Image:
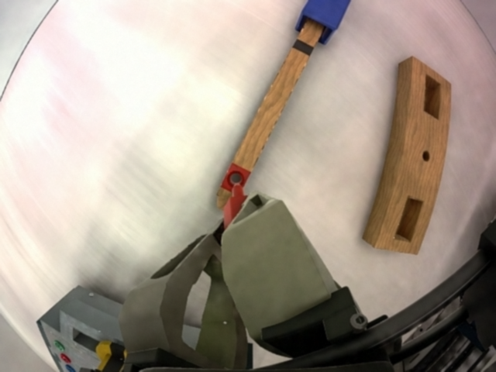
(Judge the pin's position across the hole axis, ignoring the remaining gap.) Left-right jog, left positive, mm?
1.9 mm
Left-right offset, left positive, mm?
-1.9 mm
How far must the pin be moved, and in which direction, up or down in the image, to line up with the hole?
1.8 mm up
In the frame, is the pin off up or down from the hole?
down
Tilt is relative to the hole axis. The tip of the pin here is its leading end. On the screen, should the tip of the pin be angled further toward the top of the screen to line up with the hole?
No
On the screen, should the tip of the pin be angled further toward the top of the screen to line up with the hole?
No
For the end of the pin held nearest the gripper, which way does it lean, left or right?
right
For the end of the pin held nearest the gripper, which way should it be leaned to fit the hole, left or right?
left
